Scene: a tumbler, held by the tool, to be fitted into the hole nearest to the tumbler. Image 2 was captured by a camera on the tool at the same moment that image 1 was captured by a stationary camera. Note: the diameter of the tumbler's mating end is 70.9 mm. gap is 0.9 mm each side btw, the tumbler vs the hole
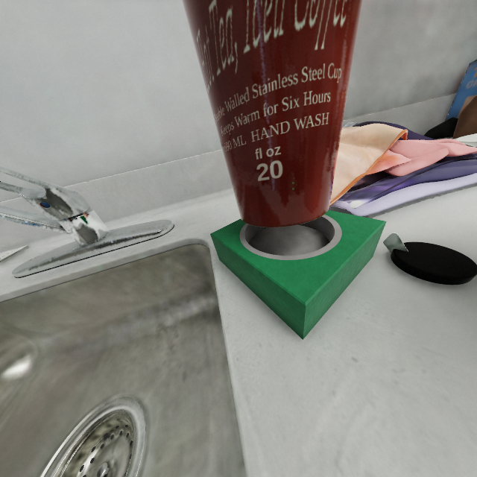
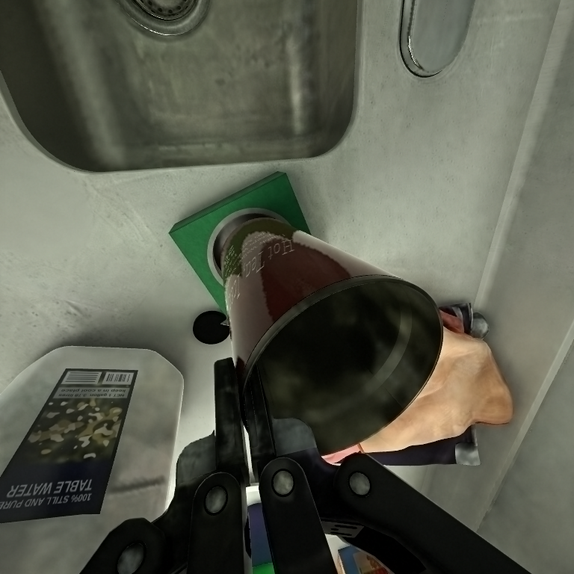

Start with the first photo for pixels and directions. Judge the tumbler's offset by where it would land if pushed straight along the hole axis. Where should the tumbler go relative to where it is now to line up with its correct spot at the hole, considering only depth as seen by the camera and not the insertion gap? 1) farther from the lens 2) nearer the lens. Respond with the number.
2
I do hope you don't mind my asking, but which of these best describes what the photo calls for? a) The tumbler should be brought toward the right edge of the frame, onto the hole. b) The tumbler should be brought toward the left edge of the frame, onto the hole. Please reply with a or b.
a
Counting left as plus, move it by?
-3 mm
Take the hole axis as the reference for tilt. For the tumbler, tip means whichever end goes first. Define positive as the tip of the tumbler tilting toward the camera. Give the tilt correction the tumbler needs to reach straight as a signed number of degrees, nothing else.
-6
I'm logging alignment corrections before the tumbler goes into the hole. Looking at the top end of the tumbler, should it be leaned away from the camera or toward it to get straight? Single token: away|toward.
toward
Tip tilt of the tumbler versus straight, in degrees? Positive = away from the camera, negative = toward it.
-6°
